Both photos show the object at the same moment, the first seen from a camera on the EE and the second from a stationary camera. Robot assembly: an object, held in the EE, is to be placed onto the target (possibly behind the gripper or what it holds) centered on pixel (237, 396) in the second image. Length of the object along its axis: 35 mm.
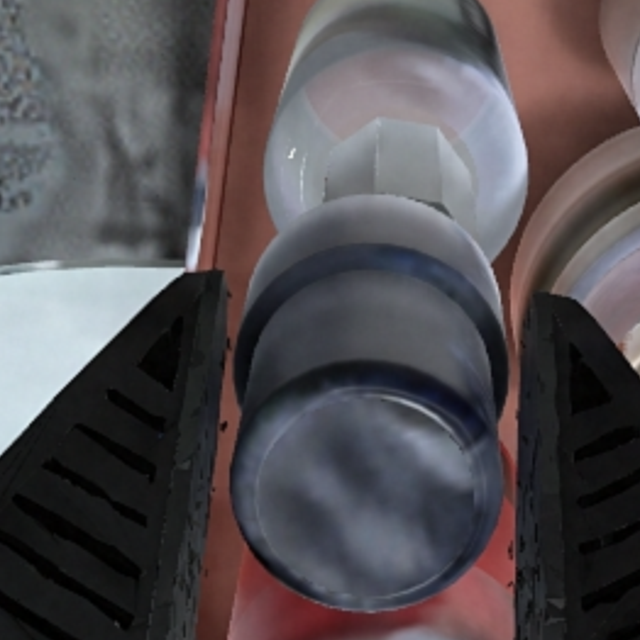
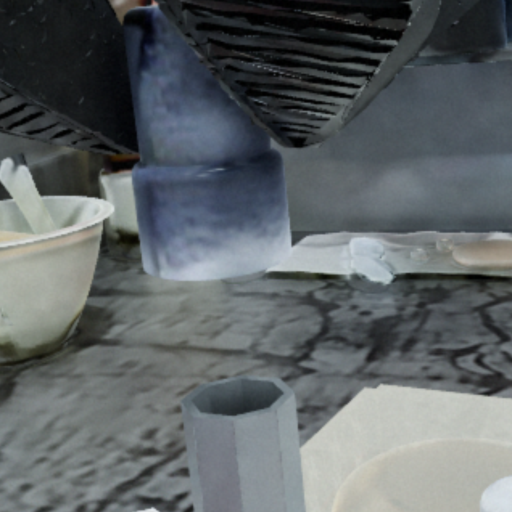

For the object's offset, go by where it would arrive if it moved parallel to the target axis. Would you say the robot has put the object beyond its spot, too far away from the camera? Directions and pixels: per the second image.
Yes
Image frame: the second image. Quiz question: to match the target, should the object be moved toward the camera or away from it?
Toward it
